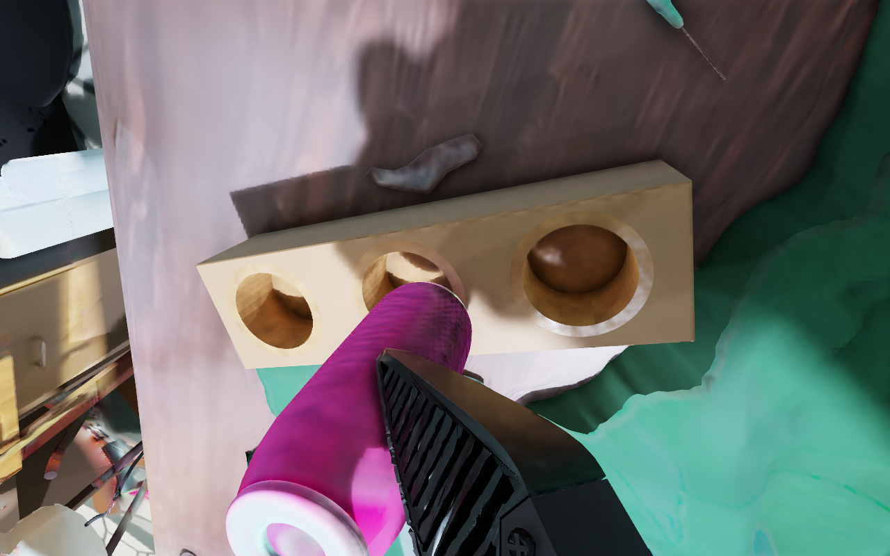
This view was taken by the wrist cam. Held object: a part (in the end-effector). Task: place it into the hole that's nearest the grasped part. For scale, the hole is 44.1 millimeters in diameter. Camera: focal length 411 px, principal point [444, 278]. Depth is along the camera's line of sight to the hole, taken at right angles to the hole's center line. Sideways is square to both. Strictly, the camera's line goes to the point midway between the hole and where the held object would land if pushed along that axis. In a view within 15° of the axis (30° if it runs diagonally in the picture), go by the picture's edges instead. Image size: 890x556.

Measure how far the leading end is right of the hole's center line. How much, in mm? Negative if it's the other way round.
13

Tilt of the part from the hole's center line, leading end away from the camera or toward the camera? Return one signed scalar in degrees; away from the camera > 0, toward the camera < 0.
5

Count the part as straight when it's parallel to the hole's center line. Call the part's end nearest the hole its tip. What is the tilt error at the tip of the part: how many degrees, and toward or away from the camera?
5° away from the camera

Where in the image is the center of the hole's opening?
[407, 297]

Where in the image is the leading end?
[427, 321]

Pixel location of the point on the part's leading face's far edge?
[407, 351]

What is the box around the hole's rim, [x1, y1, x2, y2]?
[362, 251, 454, 338]

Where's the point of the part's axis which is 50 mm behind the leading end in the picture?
[387, 390]

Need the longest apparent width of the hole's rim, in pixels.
97 px

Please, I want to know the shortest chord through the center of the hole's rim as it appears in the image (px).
81 px

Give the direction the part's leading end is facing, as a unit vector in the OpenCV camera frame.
[0.22, -0.34, 0.92]

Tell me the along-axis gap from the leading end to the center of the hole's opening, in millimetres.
11 mm

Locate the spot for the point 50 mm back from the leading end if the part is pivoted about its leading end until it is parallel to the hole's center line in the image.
[384, 399]

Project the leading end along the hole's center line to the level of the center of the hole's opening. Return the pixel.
[434, 308]

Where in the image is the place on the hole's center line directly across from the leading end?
[398, 309]
